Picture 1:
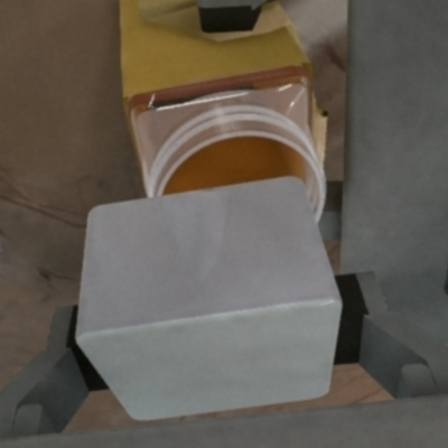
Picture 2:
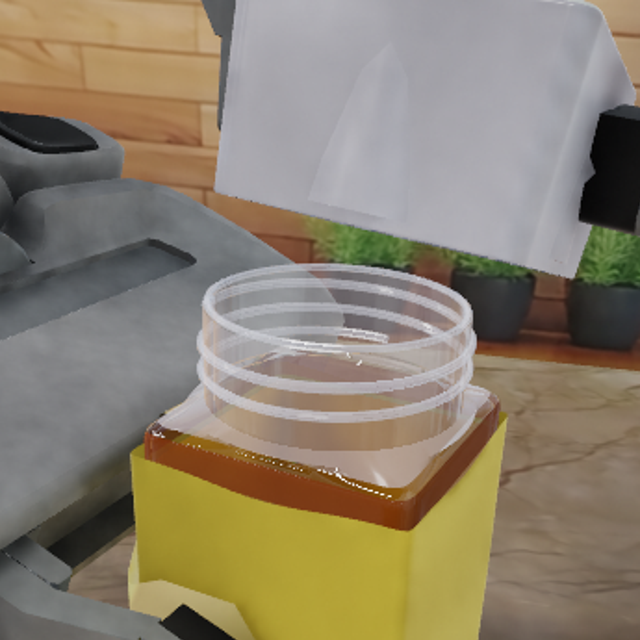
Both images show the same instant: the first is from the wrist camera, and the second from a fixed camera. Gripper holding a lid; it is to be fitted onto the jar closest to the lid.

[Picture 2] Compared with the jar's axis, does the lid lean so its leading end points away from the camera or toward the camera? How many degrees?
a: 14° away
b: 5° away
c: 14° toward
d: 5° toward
c
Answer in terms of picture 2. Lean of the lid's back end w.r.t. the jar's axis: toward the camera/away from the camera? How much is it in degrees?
Away, 14°
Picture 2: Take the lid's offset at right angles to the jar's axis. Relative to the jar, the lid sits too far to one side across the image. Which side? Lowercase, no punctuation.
right
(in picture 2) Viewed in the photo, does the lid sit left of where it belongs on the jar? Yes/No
No
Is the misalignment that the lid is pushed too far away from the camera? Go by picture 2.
No
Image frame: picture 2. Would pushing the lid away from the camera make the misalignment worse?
No
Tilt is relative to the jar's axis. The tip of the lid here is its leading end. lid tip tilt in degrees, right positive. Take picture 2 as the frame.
-10
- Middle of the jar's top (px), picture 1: (240, 211)
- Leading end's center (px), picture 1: (206, 253)
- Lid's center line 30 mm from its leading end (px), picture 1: (218, 355)
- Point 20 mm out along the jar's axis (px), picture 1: (253, 256)
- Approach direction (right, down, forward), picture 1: [-0.12, -0.68, 0.73]
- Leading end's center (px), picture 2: (408, 239)
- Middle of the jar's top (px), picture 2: (338, 299)
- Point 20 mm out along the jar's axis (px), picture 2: (344, 185)
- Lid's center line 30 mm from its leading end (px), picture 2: (451, 57)
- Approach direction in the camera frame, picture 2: [-0.06, 0.90, 0.44]
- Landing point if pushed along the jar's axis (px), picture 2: (403, 307)
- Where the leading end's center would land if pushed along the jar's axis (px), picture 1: (201, 226)
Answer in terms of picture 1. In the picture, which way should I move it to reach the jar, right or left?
right
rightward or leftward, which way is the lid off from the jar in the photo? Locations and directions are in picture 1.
leftward
